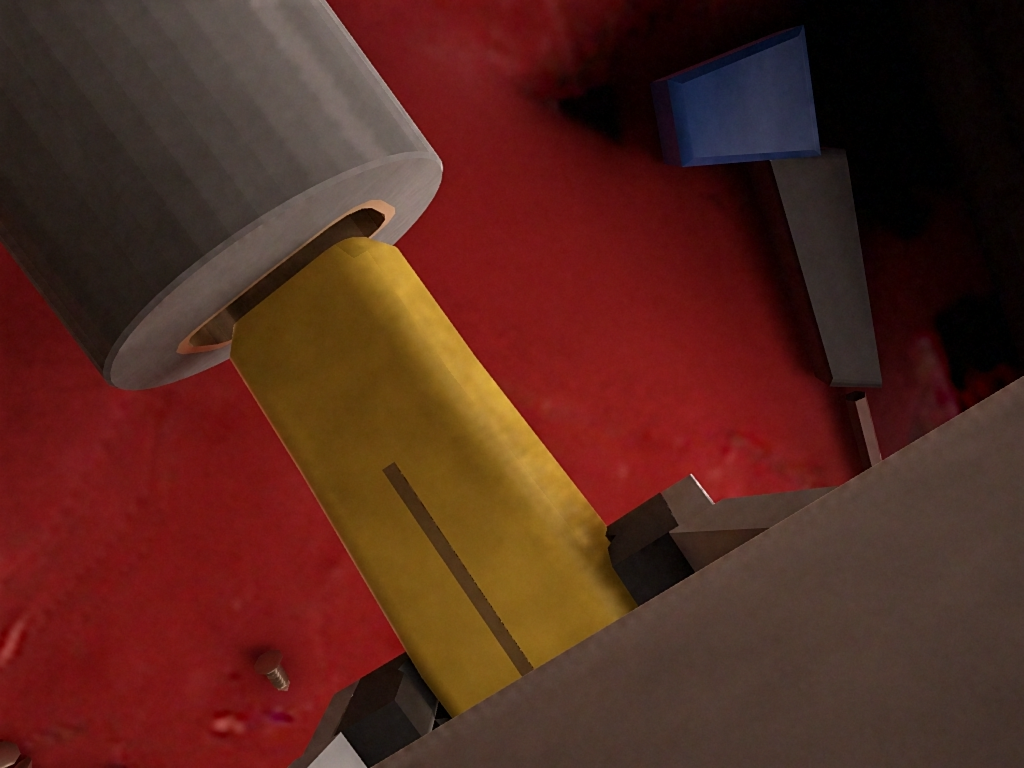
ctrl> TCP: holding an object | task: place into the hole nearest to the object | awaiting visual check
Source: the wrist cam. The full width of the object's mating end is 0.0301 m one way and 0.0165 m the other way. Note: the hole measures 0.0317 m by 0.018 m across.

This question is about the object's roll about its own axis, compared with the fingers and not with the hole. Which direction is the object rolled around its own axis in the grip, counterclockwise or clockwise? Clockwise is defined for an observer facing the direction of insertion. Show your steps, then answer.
Across its leading end, its midline runs from [240, 329] to [364, 232]
Square in the fingers, that would run from [231, 330] to [371, 232]
So it's rolled about 12° counterclockwise
=> Counterclockwise
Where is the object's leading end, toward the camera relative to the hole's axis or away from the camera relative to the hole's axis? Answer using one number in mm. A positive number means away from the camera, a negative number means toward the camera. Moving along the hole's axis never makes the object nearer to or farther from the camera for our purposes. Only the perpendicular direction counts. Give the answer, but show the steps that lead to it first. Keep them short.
Leading end at [300, 282], hole at [290, 279]
Gap along the axis ≈ 1.7 mm
Pushed straight in, it lands at [293, 272]
Its miss has a component of 4.1 px toward the camera
Scale that way ≈ 1.79 px/mm
Offset = 4.1 / 1.79 = 2.3 mm
=> -2.3
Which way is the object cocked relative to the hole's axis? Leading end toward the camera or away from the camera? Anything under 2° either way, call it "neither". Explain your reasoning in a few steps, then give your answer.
If it were straight, the object would be seen about 77° from end-on
It's seen about 78° from end-on
Its rear end leans 78 - 77 = 1° away from the camera, so its leading end points toward the camera
=> neither
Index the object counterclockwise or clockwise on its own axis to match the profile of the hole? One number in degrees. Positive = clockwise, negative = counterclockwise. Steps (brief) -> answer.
Across its leading end, its midline runs from [240, 329] to [364, 232]
Matched to the hole, that would run from [231, 330] to [371, 232]
So it's rolled about 11° counterclockwise
=> 11
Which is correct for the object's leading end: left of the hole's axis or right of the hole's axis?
Right
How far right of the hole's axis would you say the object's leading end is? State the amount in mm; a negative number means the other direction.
0.9
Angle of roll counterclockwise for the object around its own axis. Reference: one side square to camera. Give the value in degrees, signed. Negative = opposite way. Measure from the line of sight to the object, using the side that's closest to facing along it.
27
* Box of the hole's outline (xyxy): [188, 208, 384, 346]
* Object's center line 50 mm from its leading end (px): [500, 579]
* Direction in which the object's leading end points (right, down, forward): [-0.55, -0.83, -0.04]
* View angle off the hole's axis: 76°
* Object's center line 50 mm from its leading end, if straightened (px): [513, 570]
